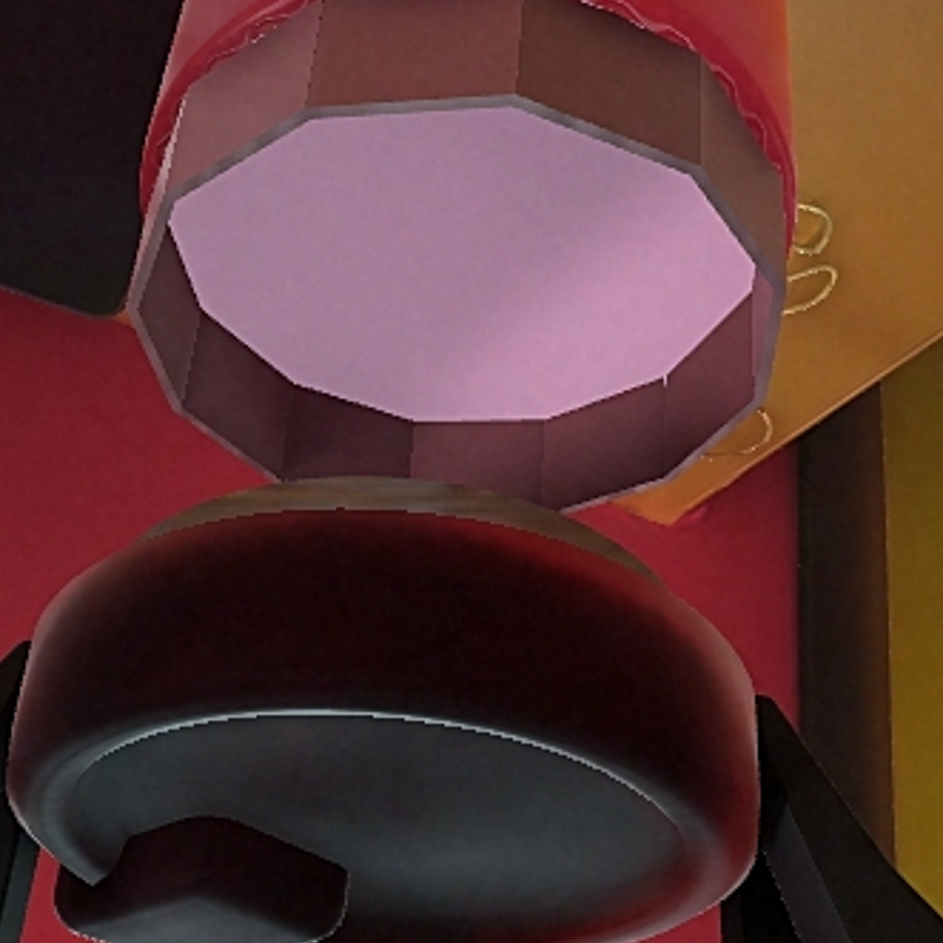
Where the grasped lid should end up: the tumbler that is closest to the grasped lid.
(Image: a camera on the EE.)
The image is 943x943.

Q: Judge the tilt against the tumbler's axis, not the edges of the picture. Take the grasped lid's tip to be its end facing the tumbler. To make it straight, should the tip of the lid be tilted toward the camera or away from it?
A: The tip should be tilted 3° toward the camera.

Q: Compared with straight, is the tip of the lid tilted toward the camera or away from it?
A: The tip is tilted 3° away from the camera.

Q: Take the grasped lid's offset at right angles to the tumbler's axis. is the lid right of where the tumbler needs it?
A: no

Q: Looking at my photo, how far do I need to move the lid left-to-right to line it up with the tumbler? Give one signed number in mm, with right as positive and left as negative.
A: +3.6 mm

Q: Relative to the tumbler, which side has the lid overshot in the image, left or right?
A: Left

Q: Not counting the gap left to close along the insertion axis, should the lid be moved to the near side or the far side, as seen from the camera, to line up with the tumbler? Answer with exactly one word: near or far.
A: near

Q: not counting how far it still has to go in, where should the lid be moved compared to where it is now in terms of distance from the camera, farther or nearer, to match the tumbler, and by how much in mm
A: nearer, 18.0 mm

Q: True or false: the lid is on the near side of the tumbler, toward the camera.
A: False
